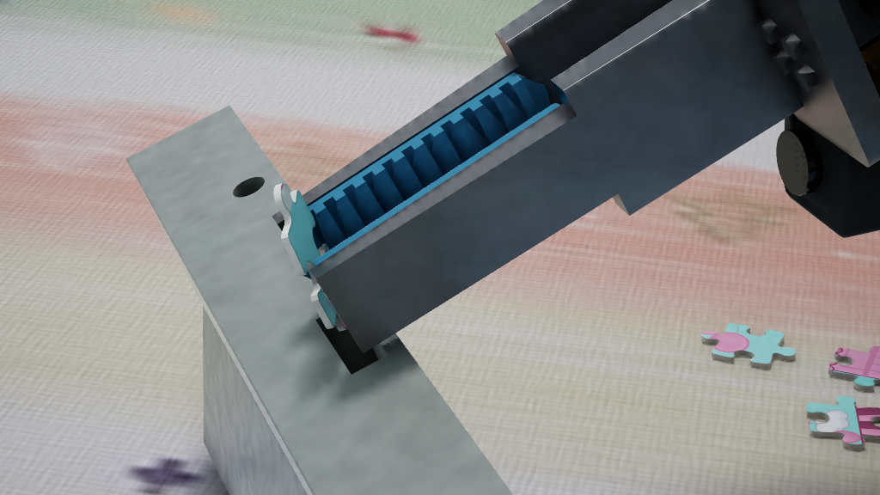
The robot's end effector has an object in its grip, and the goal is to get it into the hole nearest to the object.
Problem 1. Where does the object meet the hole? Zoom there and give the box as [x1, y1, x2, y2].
[180, 100, 460, 380]
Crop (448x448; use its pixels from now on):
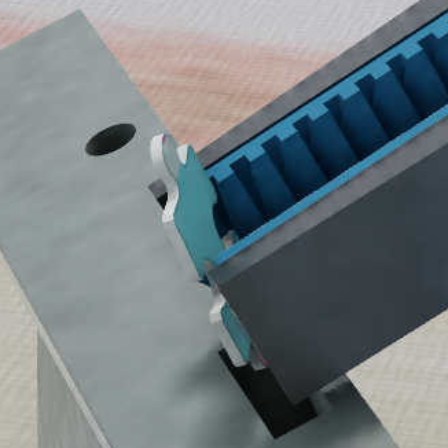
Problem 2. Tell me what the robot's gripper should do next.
Roll the object 24° counterclockwise, as seen from its back end. Then slide it straight in.
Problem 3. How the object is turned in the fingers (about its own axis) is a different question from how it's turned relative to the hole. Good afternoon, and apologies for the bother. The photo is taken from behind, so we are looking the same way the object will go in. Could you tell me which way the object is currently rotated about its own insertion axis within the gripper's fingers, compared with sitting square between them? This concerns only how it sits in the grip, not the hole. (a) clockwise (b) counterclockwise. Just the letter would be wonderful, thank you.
a
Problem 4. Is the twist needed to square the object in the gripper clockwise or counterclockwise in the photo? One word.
counterclockwise
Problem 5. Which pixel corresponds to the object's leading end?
(266, 362)
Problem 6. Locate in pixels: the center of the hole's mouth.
(273, 379)
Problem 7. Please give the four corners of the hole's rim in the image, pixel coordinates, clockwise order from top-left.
(217, 351), (272, 322), (333, 408), (274, 439)
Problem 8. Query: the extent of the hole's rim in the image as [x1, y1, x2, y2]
[217, 322, 333, 439]
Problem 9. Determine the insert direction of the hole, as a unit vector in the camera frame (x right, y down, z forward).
[0.35, 0.79, 0.50]
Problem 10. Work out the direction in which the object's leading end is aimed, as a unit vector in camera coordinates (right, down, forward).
[0.36, 0.79, 0.50]
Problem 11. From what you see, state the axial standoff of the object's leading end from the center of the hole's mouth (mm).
2 mm
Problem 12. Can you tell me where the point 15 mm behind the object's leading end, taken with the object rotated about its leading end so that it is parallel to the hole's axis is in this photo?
(212, 251)
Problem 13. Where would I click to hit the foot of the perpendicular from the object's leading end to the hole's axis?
(266, 364)
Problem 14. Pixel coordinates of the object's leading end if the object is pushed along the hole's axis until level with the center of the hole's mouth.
(273, 377)
